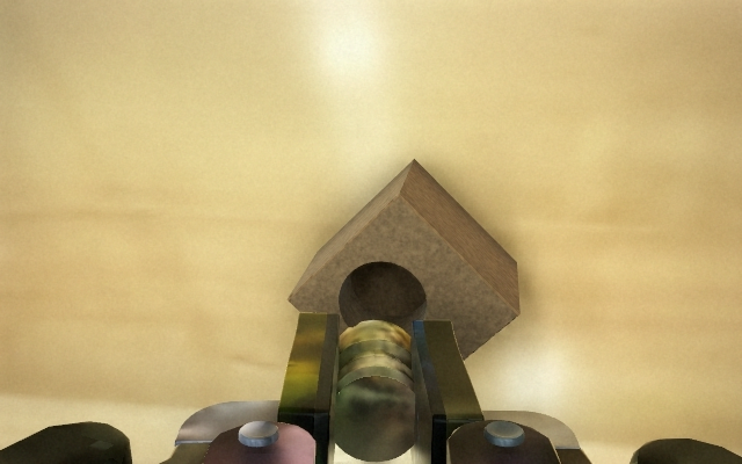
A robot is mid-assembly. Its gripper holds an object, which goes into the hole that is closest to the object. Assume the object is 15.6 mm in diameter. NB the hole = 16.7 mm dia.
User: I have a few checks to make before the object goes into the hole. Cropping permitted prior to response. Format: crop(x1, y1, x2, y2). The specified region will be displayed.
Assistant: crop(250, 190, 500, 440)
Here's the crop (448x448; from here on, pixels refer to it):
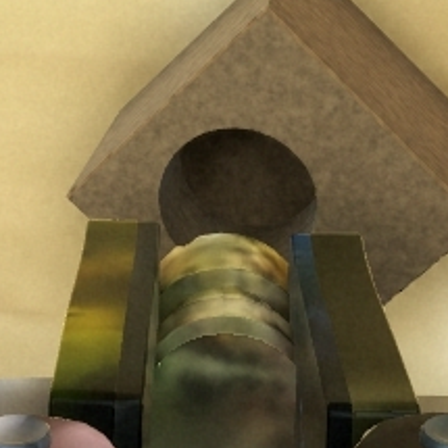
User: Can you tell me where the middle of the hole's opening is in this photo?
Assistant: (237,203)
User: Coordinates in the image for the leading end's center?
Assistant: (222,301)
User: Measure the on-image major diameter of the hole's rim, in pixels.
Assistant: 160 px
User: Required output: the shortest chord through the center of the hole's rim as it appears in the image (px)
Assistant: 145 px
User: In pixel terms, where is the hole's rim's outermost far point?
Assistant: (215,272)
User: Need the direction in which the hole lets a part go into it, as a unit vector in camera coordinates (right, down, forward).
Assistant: [0.15, -0.31, 0.94]
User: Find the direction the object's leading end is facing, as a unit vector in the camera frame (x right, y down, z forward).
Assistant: [-0.01, -0.28, 0.96]
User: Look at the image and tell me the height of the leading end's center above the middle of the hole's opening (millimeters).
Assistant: 12.4 mm
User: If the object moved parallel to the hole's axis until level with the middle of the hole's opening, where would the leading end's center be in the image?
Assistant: (239,247)
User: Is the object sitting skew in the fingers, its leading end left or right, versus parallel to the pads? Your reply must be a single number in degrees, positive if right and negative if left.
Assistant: 0
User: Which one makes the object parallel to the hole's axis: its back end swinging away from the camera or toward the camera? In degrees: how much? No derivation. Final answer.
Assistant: Away, 4°
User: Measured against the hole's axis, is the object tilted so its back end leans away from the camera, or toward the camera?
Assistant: Toward
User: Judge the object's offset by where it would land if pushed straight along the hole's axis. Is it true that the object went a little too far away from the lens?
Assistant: Yes
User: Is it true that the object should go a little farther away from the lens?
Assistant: No
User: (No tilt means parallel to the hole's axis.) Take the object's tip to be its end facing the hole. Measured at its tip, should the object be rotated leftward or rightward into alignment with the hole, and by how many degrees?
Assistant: Rightward, 8°
